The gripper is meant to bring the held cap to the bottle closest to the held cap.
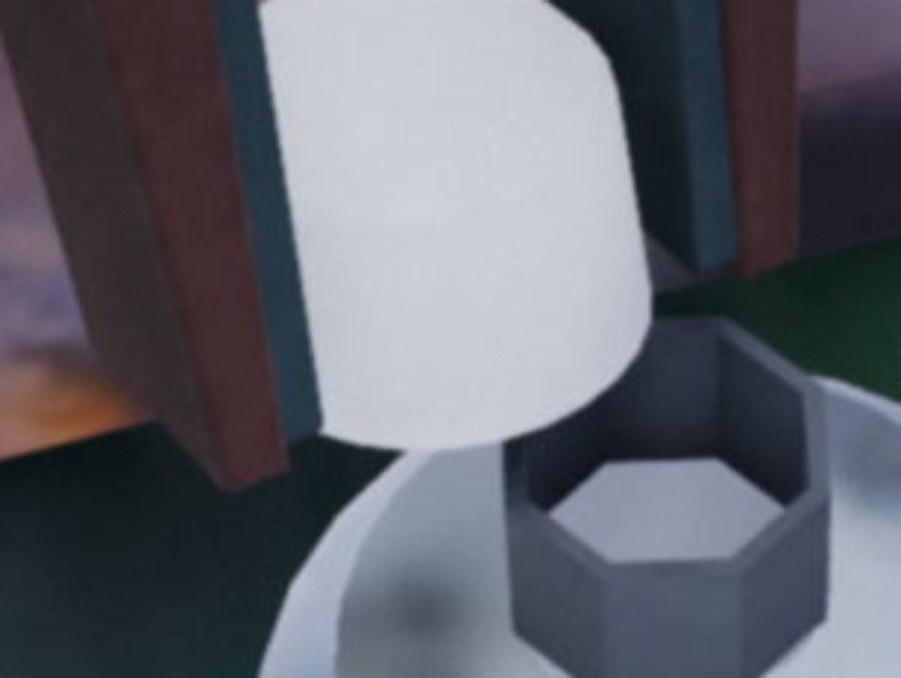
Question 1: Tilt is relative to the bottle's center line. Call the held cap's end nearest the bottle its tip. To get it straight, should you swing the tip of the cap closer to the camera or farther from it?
farther
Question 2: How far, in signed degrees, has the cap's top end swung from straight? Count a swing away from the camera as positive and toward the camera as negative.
+12°
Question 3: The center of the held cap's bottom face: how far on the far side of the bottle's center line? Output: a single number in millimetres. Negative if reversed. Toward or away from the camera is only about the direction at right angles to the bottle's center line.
5.6
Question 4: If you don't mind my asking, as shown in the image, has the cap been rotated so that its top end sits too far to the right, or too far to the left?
Its top end sits 2° too far to the left.
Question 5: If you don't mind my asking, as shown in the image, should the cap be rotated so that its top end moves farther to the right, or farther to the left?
Its top end should move 2° farther to the right.
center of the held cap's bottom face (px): (440, 311)
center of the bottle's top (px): (666, 443)
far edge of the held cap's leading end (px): (438, 182)
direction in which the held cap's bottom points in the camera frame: [0.03, 0.73, 0.68]
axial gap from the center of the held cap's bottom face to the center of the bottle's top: 8.3 mm
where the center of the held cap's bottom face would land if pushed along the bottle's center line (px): (447, 388)
